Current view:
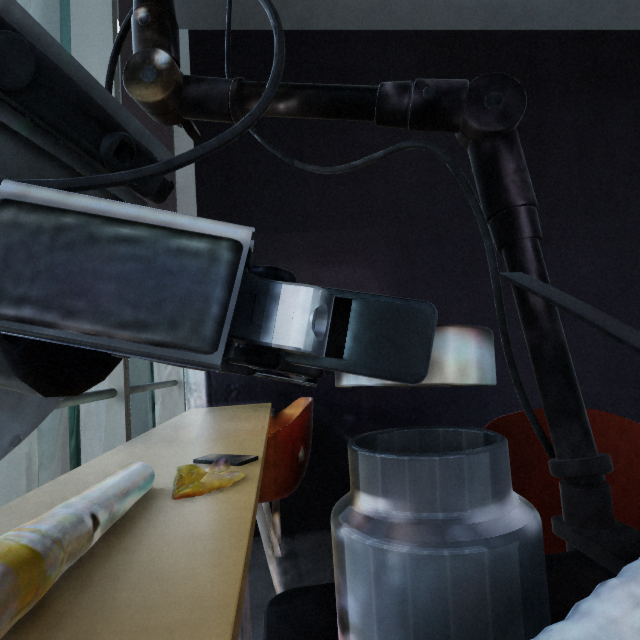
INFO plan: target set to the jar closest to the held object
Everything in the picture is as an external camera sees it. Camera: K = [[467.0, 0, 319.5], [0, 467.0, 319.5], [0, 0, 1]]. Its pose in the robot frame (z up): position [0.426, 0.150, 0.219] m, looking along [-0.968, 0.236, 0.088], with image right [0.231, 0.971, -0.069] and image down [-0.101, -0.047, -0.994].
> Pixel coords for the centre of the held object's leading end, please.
[412, 386]
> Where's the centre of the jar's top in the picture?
[423, 437]
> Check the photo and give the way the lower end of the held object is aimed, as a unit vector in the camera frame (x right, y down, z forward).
[0.01, 0.99, -0.16]
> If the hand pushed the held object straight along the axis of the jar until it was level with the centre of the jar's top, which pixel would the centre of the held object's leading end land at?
[416, 434]
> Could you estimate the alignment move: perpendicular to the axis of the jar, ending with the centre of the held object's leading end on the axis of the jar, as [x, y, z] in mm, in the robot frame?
[4.7, 0.0, 0.0]
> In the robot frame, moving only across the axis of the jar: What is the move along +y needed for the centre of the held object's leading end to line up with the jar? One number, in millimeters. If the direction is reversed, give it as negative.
0
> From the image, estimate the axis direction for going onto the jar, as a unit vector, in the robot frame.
[0.00, 0.00, -1.00]
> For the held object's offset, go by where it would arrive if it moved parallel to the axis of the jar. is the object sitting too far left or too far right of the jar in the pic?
too far left
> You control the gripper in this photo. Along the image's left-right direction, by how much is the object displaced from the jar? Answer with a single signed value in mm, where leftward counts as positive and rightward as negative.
+2 mm
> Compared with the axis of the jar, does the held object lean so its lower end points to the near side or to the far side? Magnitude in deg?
near side, 4 degrees
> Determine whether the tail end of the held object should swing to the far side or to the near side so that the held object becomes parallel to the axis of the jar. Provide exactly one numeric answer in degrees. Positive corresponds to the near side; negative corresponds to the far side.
4
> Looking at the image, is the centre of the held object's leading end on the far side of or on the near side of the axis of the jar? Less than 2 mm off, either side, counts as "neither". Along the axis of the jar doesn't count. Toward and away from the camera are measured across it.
far side
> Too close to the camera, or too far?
Too far.
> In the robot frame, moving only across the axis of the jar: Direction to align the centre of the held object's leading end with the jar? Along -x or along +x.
+x
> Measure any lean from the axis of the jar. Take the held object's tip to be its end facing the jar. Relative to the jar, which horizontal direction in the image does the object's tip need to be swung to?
Right
